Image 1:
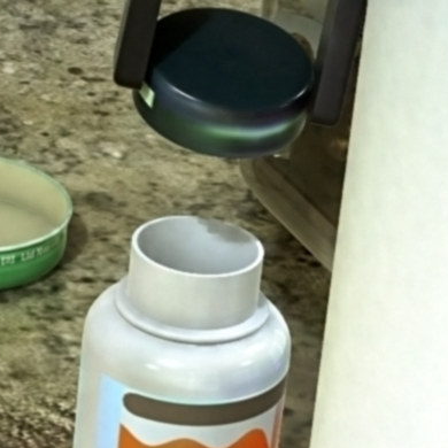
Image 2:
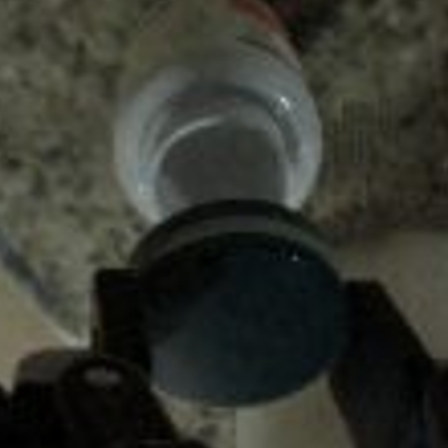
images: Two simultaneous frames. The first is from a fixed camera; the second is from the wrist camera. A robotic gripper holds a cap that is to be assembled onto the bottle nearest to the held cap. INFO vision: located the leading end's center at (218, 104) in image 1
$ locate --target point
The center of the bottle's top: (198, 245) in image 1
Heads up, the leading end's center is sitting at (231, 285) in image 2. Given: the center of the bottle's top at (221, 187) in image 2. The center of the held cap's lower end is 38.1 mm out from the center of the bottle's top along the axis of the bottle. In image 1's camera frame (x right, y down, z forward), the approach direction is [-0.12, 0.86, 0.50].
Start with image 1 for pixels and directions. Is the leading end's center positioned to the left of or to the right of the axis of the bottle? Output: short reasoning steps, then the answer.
Leading end at (218, 104), bottle at (198, 245)
Gap along the axis ≈ 38.1 mm
Pushed straight on, it lands at (201, 251)
Its miss has a component of 4.6 px to the right
Scale that way ≈ 4.21 px/mm
Offset = 4.6 / 4.21 = 1.1 mm
So: right

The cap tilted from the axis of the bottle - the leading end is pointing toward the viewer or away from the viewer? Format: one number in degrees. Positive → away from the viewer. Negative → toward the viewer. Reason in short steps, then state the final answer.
If it were straight, the cap would be seen about 67° from end-on
It's seen about 54° from end-on
Its back end leans 67 - 54 = 13° toward the viewer, so its leading end points away from the viewer
So: 13

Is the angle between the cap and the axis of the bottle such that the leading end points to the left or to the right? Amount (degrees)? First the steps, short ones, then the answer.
Leading end at (218, 104)
10 mm back along its center line: (226, 68)
If it were straight, that would be at (223, 63)
The difference has a component of 3.4 px to the right
At about 4.43 px/mm, that's 3.4 / 4.43 = 0.8 mm
Its back end leans asin(0.8 / 10) = 5° that way, so its leading end points to the left
So: 5 degrees left

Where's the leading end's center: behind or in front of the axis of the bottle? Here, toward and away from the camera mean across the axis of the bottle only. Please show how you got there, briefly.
Image 1: leading end at (218, 104), bottle at (198, 245)
Image 2: leading end at (231, 285), bottle at (221, 187)
Let g be the gap along the axis, d the offset away from image 1's camera, and s the offset to the right in image 1
s ≈ 1.1 mm
In image 1 it looks 32.6 mm out along the axis: 0.89 g + 0.45 d = 32.6
In image 2 it looks 17.9 mm out along the axis: 0.39 g - 0.9 d + 0.21 s = 17.9
Solving: g = 38.2 mm, d = -3.1 mm
So: in front
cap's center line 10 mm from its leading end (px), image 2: (235, 324)
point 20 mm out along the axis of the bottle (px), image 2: (224, 227)
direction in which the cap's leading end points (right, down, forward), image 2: [0.08, -0.57, 0.82]
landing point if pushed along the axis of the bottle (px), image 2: (224, 200)
